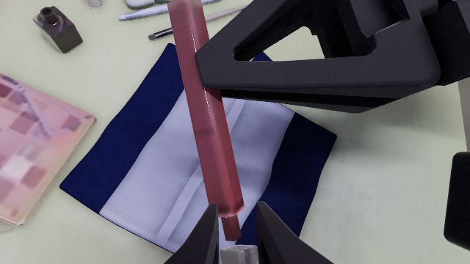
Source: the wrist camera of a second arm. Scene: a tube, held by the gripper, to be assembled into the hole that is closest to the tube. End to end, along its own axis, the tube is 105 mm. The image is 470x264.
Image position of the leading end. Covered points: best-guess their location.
(233, 237)
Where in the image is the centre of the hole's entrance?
(238, 247)
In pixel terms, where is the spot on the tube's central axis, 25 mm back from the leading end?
(221, 180)
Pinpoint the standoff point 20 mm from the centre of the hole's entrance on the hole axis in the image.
(235, 196)
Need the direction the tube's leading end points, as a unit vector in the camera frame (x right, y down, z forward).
[0.20, 0.98, -0.02]
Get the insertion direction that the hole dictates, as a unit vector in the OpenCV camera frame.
[0.08, 0.96, -0.26]
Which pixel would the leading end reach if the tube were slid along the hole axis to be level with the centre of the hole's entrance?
(234, 244)
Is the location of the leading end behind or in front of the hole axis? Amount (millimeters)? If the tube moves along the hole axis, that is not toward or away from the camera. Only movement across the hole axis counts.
Unclear from this view: probably between 3.0 mm behind and 14.0 mm behind. A closer look or another angle would help.
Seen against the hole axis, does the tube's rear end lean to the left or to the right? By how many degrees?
7° left
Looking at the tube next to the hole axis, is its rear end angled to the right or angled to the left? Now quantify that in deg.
7° left
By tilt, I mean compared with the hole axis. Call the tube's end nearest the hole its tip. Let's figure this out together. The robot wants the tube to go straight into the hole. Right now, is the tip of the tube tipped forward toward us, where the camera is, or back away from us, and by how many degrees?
Back away from us, 14 degrees.
